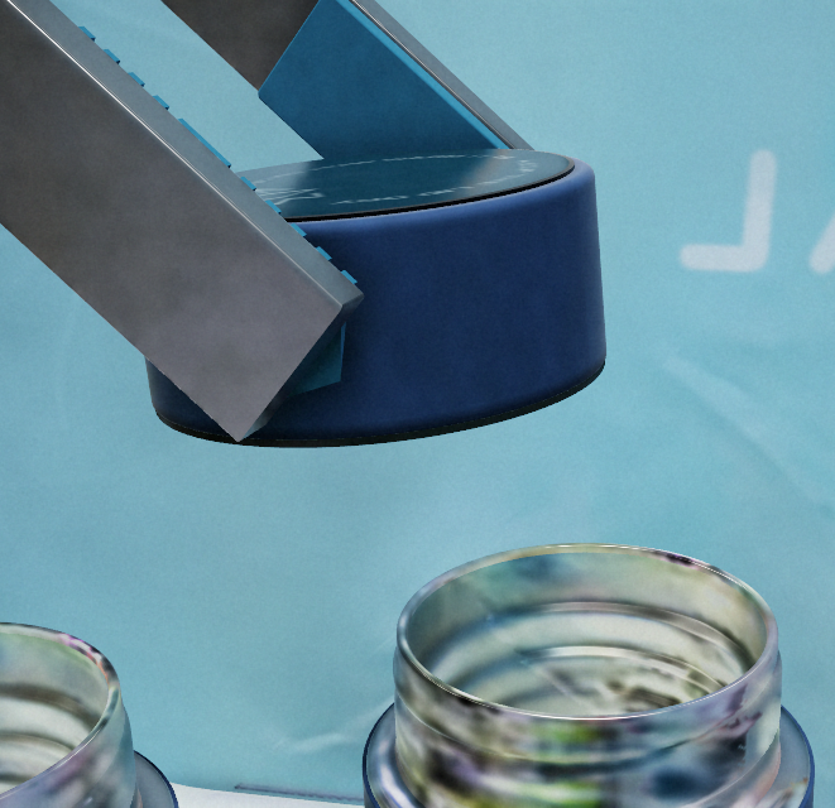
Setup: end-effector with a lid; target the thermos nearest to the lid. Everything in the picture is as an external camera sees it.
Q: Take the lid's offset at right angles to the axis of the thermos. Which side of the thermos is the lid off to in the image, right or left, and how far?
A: Left, 27.4 mm
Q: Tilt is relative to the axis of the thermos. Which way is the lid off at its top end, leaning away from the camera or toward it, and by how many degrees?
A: Away from the camera, 3°
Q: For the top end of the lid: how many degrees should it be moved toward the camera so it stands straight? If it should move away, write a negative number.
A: +3°
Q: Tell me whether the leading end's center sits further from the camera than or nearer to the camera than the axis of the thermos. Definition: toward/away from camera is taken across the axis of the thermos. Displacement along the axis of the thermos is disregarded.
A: Further
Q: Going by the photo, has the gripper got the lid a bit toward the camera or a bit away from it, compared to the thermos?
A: A bit away from the camera, 16.8 mm.
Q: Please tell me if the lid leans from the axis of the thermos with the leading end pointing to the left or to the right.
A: Right
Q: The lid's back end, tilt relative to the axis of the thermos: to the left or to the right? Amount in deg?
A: Left, 4°
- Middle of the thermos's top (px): [586, 619]
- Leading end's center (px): [382, 375]
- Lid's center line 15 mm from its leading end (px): [370, 271]
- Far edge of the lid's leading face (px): [393, 323]
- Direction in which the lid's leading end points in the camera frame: [0.08, 0.96, 0.28]
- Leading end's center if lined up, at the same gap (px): [585, 409]
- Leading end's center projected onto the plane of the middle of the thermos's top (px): [391, 572]
